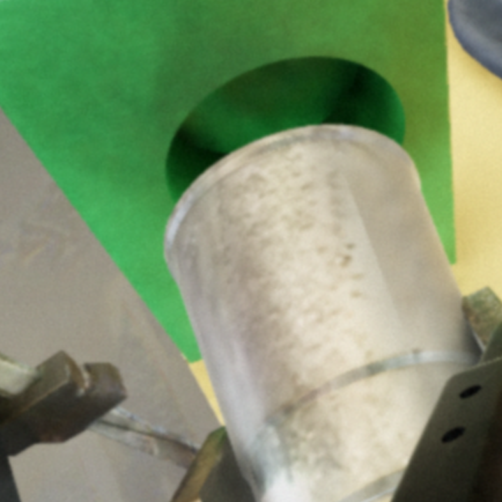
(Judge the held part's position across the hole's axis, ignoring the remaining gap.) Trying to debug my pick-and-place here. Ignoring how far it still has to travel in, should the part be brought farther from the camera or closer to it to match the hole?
Farther

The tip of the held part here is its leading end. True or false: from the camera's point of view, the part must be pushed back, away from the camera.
True

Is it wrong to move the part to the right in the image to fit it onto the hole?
No

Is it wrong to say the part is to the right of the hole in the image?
Yes
